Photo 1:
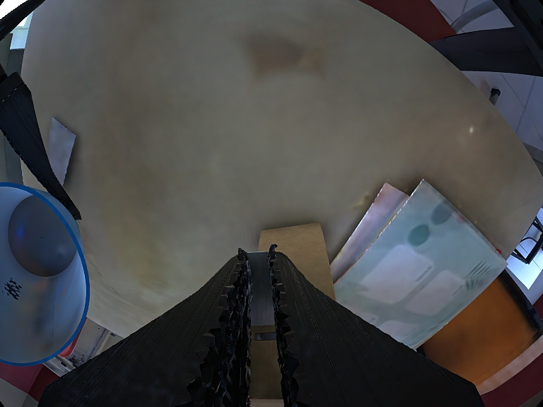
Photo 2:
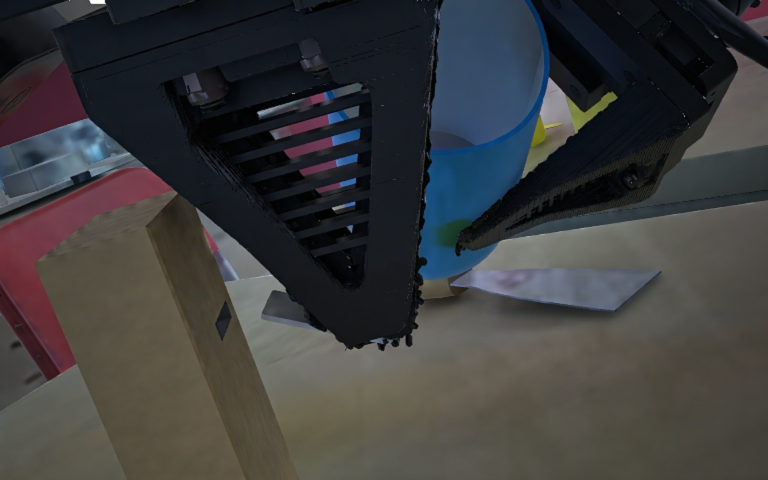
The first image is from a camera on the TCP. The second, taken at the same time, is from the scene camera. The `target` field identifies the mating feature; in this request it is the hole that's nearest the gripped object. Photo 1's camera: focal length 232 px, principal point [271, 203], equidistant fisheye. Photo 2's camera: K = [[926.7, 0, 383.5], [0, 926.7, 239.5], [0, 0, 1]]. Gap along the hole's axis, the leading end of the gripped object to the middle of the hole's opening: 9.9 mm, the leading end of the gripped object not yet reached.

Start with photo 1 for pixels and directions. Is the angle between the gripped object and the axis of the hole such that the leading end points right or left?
Left

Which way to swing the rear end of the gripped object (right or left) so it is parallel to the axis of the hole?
Left

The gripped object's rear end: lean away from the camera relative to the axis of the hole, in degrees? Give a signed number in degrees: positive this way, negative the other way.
26

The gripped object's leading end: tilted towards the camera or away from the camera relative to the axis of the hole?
Towards
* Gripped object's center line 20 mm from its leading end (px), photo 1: [261, 279]
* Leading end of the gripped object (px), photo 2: [266, 303]
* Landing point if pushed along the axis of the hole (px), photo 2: [224, 317]

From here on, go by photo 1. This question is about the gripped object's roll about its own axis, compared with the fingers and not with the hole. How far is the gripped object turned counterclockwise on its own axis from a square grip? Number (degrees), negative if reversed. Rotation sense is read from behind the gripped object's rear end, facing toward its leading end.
1
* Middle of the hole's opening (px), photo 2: [223, 320]
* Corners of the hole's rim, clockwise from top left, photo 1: [258, 333], [290, 331], [290, 338], [257, 339]
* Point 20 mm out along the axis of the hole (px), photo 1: [263, 310]
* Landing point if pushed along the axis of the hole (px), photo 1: [270, 336]
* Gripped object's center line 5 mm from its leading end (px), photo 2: [287, 308]
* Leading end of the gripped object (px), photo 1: [265, 324]
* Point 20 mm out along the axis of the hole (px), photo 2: [308, 292]

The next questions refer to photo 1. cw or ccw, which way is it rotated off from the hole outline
ccw

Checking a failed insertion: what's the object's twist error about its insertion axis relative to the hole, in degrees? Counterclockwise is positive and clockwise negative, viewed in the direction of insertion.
9°
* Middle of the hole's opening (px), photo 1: [273, 336]

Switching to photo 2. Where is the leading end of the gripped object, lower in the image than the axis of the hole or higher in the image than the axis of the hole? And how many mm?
0.5 mm higher
